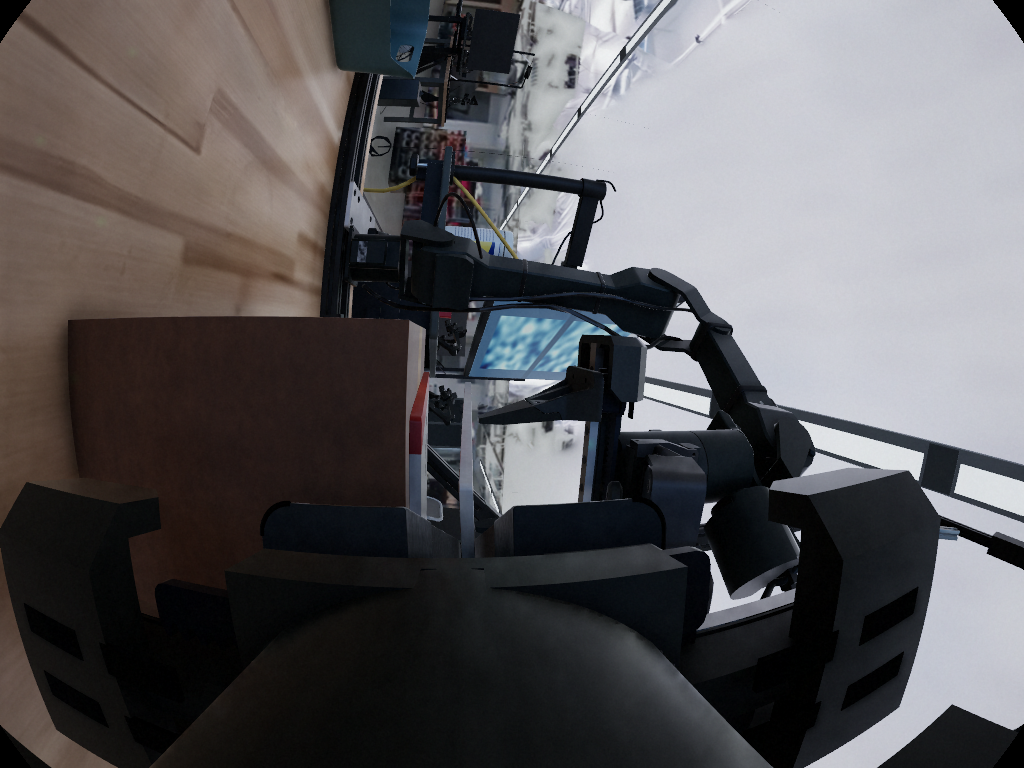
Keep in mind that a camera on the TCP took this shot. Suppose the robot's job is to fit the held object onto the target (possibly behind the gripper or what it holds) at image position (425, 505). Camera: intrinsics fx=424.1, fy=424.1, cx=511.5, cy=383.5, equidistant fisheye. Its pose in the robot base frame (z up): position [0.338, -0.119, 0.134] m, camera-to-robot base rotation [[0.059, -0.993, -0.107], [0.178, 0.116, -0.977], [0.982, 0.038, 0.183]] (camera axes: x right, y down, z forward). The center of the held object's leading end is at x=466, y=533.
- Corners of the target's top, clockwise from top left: x=429, y=371, x=429, y=704, x=427, y=540, x=422, y=416
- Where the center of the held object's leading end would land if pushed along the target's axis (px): x=424, y=533
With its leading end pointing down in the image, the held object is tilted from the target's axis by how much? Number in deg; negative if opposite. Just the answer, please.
1.0
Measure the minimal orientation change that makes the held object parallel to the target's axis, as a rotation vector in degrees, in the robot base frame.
[5, -3, 0]
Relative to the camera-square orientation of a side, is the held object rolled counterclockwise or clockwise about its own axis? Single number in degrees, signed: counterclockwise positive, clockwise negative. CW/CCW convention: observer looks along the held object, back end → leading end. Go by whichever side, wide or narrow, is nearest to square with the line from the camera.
30.7
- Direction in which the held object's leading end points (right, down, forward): [-1.00, 0.01, -0.10]
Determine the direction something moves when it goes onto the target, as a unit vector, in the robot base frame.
[0.00, 0.00, -1.00]
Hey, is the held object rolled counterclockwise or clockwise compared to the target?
Counterclockwise
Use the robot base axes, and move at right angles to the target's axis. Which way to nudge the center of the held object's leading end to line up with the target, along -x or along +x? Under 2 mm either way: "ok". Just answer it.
+x
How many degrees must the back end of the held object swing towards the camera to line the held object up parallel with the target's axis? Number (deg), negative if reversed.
-5.6
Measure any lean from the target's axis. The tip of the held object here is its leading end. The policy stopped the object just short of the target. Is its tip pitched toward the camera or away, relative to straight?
Its tip is pitched away from the camera.
